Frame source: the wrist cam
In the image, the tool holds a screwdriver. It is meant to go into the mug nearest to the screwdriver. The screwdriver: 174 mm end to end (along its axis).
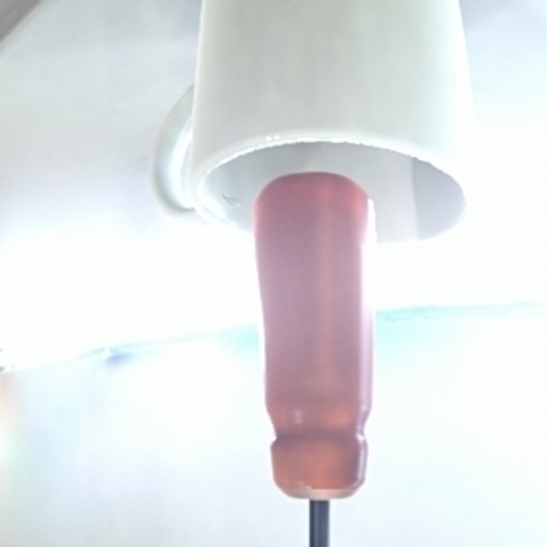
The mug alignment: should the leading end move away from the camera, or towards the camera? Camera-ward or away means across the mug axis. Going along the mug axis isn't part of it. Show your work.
Leading end at (311, 191), mug at (333, 205)
Gap along the axis ≈ 4.8 mm
Pushed straight in, it lands at (311, 176)
Its miss has a component of 27.1 px towards the camera
Scale that way ≈ 1.35 px/mm
Offset = 27.1 / 1.35 = 20.1 mm
So: away
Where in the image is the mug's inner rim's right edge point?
(464, 216)
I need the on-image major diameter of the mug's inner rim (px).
268 px
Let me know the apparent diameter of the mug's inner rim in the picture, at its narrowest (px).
106 px
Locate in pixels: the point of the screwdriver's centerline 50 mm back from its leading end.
(318, 362)
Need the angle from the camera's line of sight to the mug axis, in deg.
66°
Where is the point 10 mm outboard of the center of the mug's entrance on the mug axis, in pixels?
(333, 233)
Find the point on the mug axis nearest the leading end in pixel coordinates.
(333, 218)
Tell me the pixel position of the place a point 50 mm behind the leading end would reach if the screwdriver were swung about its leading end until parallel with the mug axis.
(306, 361)
